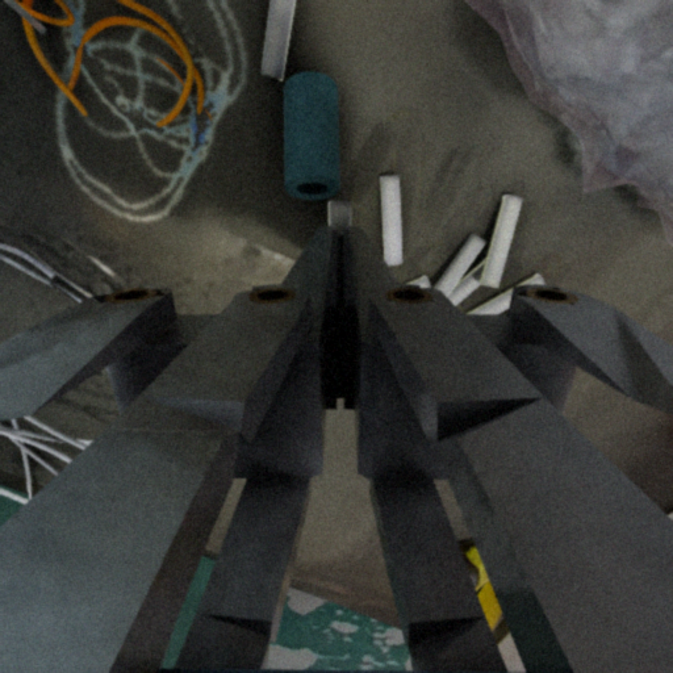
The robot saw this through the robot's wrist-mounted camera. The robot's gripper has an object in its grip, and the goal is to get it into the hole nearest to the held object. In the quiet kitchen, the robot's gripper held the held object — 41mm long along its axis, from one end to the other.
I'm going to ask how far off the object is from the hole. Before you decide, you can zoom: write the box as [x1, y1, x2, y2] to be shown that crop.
[260, 110, 410, 260]
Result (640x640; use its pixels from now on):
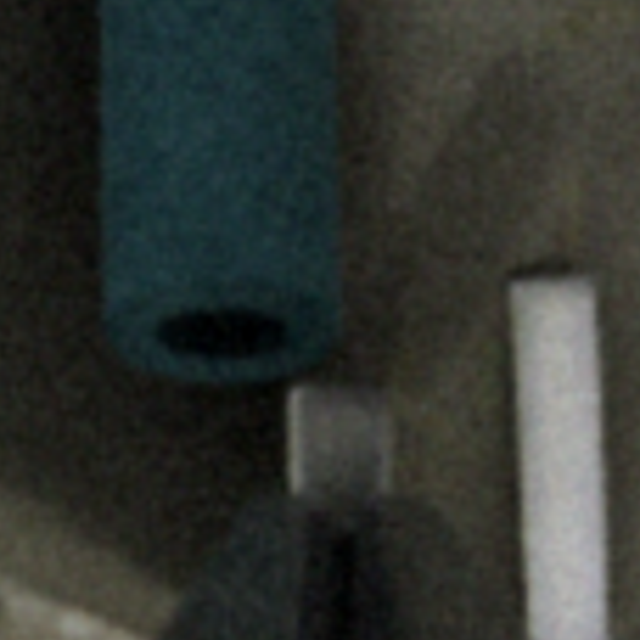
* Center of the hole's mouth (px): (223, 335)
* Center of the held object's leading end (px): (339, 385)
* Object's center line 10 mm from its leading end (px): (340, 517)
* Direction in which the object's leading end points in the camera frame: [-0.01, -0.96, -0.28]
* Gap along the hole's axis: 4 mm
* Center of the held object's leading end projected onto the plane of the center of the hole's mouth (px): (338, 342)
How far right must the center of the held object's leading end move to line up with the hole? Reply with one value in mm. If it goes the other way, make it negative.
-9
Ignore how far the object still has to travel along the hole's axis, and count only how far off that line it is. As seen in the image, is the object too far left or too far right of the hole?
Too far right
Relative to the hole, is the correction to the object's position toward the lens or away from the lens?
Toward the lens
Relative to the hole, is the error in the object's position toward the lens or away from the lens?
Away from the lens
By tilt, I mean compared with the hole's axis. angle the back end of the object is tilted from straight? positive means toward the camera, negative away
-20°
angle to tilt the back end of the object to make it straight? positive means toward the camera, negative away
+20°
